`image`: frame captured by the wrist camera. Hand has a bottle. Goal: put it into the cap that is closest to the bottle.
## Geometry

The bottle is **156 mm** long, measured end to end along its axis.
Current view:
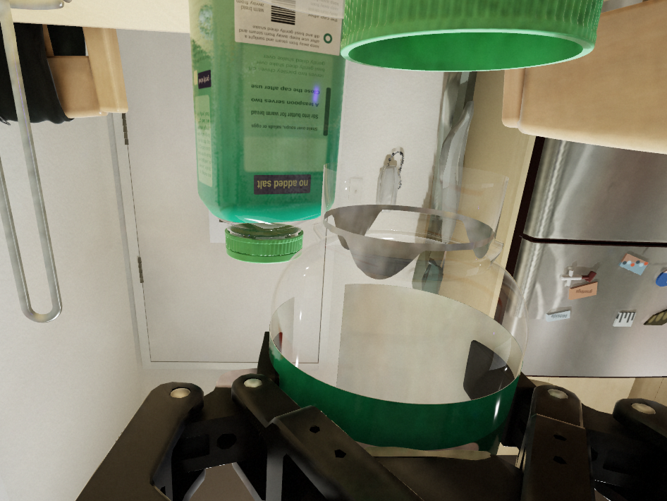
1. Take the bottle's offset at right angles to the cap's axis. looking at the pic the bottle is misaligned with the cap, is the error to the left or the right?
to the left
